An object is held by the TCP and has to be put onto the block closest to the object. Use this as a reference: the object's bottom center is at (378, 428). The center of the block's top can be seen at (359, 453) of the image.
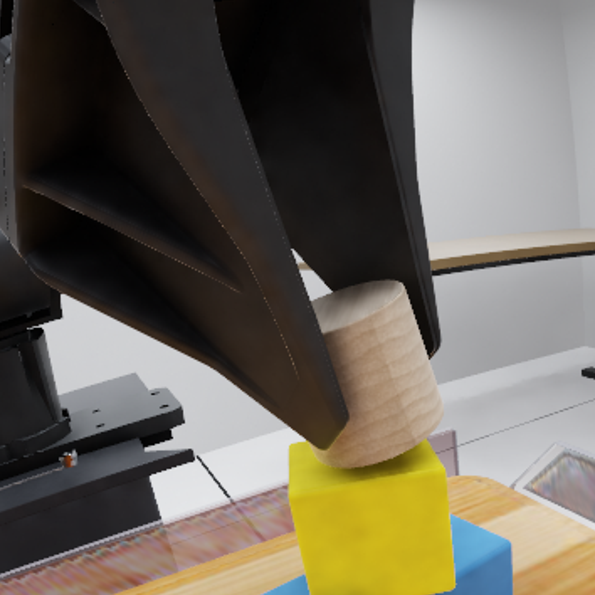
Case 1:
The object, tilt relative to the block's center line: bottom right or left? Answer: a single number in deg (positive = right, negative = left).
13
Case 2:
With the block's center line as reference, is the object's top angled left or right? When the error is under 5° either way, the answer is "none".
Left
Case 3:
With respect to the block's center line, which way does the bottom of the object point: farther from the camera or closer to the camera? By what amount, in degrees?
Farther, 6°
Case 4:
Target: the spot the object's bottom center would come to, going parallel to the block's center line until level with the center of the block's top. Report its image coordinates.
(381, 450)
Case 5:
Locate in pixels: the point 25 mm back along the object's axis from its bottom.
(338, 326)
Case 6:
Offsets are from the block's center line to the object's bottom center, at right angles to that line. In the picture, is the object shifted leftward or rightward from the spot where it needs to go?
It's shifted rightward.
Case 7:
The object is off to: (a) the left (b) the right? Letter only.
b
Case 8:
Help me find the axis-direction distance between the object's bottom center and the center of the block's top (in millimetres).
5.3 mm
